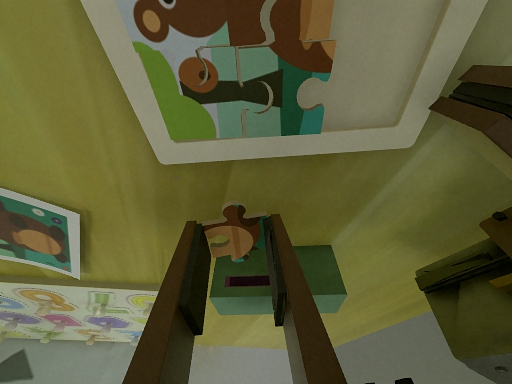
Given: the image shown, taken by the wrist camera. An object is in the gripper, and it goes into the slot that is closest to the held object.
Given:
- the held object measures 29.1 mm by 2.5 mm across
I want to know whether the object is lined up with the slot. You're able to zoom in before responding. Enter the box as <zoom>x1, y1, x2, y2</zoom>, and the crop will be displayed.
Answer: <zoom>160, 170, 300, 310</zoom>
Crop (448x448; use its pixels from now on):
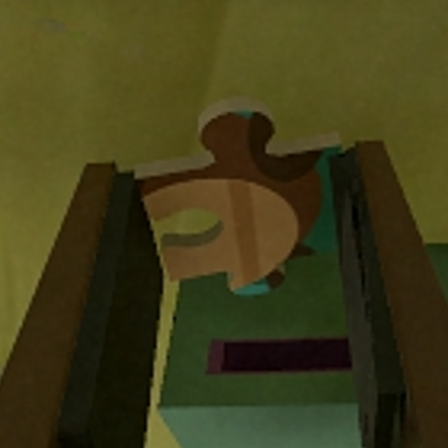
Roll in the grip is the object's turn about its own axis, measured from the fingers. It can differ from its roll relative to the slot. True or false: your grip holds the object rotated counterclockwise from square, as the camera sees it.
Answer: True
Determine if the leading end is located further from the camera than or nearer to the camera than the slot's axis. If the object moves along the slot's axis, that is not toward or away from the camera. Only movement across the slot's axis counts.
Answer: further
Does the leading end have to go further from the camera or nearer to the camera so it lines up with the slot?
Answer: nearer
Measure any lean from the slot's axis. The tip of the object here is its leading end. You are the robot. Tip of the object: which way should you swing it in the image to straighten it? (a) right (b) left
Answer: a
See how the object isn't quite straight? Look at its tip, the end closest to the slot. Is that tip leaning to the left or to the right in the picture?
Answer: Left
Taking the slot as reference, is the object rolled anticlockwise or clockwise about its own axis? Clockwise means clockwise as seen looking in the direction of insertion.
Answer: anticlockwise
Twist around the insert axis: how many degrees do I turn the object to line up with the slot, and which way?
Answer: 12°, clockwise
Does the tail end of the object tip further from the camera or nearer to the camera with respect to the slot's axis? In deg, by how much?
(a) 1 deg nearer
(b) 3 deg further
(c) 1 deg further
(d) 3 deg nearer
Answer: d
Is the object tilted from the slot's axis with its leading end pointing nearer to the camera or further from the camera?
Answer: further
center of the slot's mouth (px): [304, 354]
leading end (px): [257, 287]
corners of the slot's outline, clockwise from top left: [224, 342], [385, 337], [387, 367], [221, 372]
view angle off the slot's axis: 24 deg
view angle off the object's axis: 27 deg
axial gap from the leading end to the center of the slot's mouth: 17.0 mm
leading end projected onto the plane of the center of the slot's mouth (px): [268, 330]
